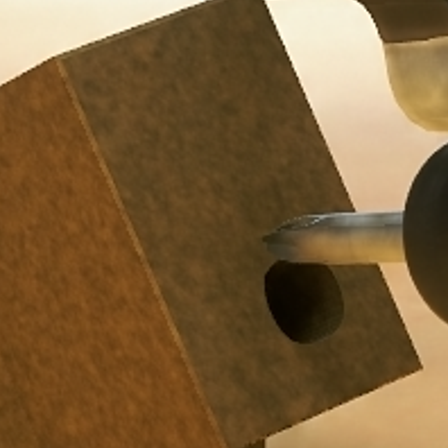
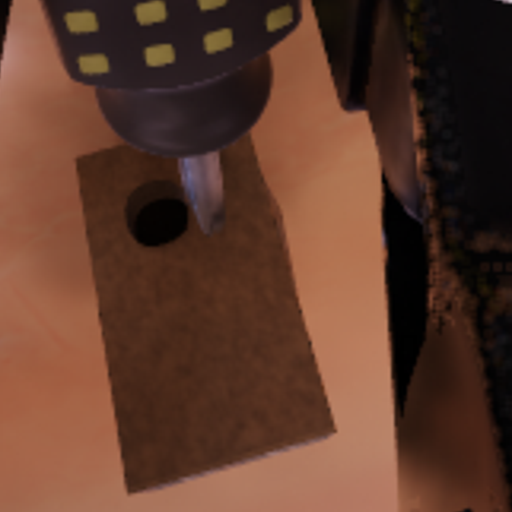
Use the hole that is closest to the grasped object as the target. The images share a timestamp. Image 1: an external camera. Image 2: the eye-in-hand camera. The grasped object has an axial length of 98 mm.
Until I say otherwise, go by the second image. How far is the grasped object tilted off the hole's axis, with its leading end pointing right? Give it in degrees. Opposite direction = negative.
1
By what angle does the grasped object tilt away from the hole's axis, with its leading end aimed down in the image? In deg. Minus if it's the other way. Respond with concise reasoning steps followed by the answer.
Leading end at (212, 228)
50 mm back along its center line: (178, 34)
If it were straight, that would be at (184, 124)
The difference has a component of 94.8 px up in the image
At about 7.73 px/mm, that's 94.8 / 7.73 = 12.3 mm
Its rear end leans asin(12.3 / 50) = 14° that way, so its leading end points down in the image
Final answer: 14
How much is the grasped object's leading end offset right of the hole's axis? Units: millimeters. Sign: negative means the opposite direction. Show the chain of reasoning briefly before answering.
Leading end at (212, 228), hole at (157, 212)
Gap along the axis ≈ 10.4 mm
Pushed straight in, it lands at (216, 242)
Its miss has a component of 59.1 px right
Scale that way ≈ 5.56 px/mm
Offset = 59.1 / 5.56 = 10.6 mm
Final answer: 10.6
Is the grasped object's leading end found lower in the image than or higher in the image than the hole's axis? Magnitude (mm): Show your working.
Leading end at (212, 228), hole at (157, 212)
Gap along the axis ≈ 10.4 mm
Pushed straight in, it lands at (216, 242)
Its miss has a component of 31.8 px down in the image
Scale that way ≈ 5.86 px/mm
Offset = 31.8 / 5.86 = 5.4 mm
Final answer: Lower, 5.4 mm
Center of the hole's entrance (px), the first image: (303, 297)
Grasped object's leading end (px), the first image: (271, 241)
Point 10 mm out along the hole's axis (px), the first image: (348, 277)
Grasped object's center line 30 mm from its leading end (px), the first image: (423, 237)
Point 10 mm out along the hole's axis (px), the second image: (150, 197)
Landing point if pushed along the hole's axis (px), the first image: (225, 262)
